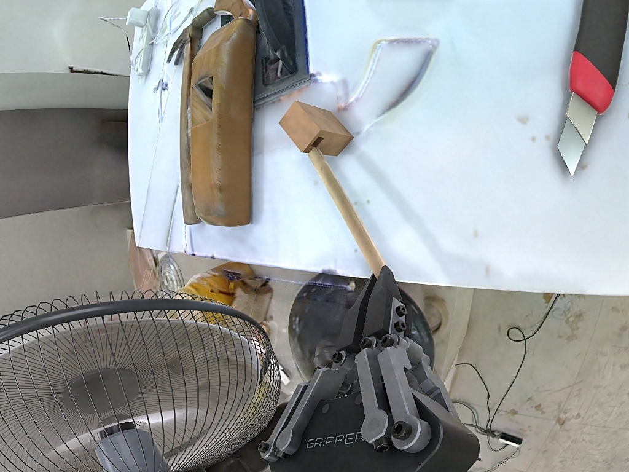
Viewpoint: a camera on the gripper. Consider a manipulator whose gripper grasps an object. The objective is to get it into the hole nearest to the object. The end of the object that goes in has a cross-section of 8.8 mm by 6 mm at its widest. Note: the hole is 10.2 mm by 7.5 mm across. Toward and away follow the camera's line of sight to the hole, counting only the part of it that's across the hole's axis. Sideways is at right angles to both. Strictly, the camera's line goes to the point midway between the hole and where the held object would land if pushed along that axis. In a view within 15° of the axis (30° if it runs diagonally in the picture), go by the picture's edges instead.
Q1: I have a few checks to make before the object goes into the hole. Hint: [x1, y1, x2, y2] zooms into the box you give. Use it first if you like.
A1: [260, 90, 360, 190]
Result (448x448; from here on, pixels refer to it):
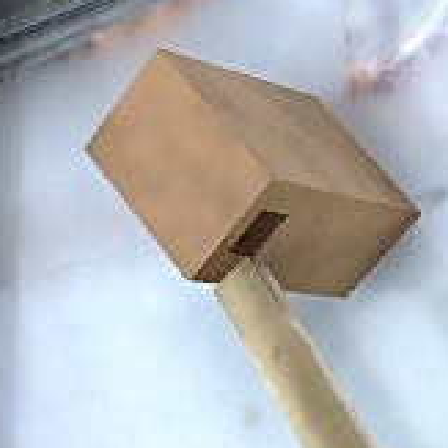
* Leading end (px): (239, 277)
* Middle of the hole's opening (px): (257, 233)
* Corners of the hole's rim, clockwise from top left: (262, 209), (288, 214), (252, 257), (226, 253)
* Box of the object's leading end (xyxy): [210, 255, 268, 299]
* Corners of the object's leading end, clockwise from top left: (210, 289), (247, 255), (268, 265), (232, 299)
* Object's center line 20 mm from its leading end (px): (291, 364)
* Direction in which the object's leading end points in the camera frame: [-0.41, -0.83, 0.37]
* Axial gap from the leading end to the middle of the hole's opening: 3.7 mm
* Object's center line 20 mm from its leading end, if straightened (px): (306, 362)
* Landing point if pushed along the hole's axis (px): (227, 262)

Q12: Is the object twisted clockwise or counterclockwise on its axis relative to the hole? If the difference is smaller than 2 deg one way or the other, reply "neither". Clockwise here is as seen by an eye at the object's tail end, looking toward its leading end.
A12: Clockwise

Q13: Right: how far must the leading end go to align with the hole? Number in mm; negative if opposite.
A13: +7.0

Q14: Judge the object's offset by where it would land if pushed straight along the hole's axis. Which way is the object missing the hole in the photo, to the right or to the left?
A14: It's missing it to the left.

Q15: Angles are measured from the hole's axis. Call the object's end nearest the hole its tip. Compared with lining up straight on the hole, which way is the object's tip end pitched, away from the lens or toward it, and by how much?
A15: Away from the lens, 7.9°

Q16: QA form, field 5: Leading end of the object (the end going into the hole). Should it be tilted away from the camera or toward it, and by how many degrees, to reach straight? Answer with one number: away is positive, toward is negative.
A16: -7.9°

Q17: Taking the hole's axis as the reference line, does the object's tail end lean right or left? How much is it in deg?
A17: 6.0 deg left

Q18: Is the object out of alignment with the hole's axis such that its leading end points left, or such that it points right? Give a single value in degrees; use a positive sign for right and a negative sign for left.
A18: +6.0
